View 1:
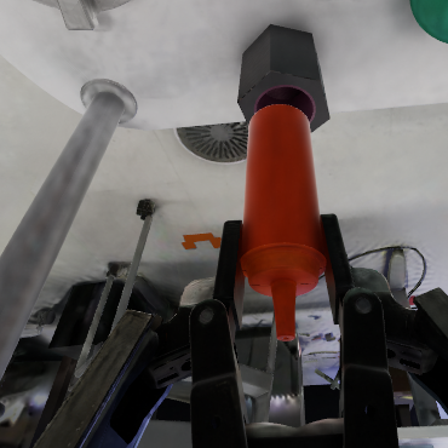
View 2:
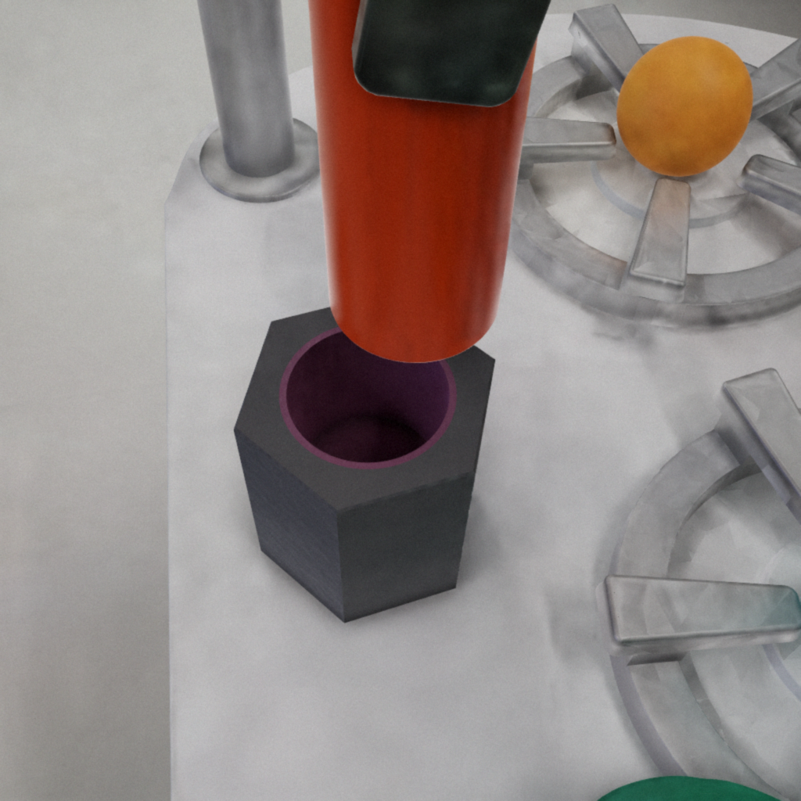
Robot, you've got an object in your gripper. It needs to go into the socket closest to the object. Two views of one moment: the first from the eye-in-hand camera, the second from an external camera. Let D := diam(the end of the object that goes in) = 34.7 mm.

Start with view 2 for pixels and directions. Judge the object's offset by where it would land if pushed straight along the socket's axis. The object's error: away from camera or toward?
Away from the camera.
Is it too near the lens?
No
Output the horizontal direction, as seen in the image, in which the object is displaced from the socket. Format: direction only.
right
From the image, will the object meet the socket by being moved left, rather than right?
Yes
